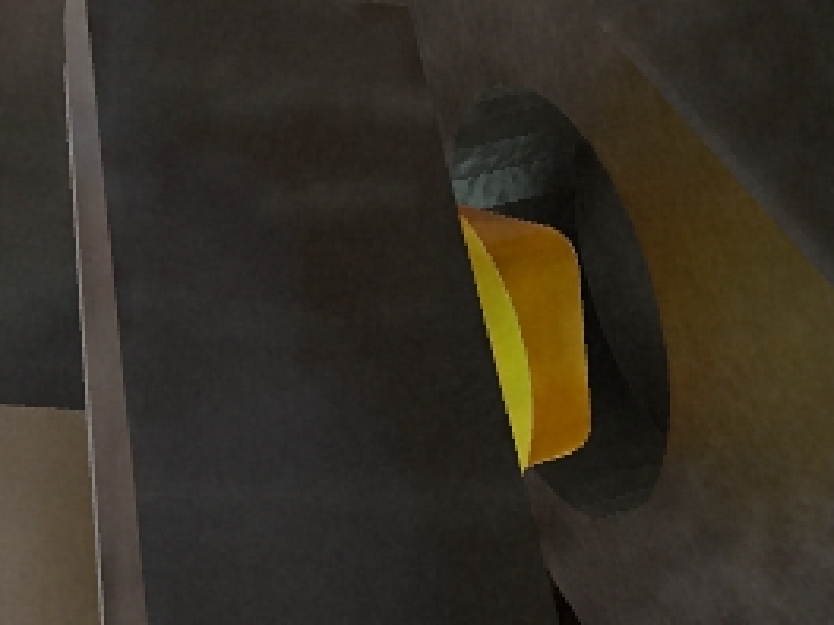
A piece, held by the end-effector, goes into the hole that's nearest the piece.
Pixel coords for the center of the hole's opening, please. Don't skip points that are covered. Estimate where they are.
[548, 301]
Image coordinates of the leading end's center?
[515, 321]
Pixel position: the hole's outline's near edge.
[650, 275]
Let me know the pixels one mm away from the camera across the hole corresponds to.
6.4
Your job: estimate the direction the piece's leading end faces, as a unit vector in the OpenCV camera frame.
[0.88, -0.18, 0.43]
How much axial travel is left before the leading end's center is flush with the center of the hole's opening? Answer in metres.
0.0025 m
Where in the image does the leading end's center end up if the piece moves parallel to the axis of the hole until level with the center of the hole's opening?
[548, 313]
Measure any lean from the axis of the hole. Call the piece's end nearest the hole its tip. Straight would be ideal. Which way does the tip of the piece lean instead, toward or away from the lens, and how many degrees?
Away from the lens, 11°
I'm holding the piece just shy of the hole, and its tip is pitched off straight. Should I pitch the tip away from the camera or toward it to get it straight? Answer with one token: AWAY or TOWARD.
TOWARD
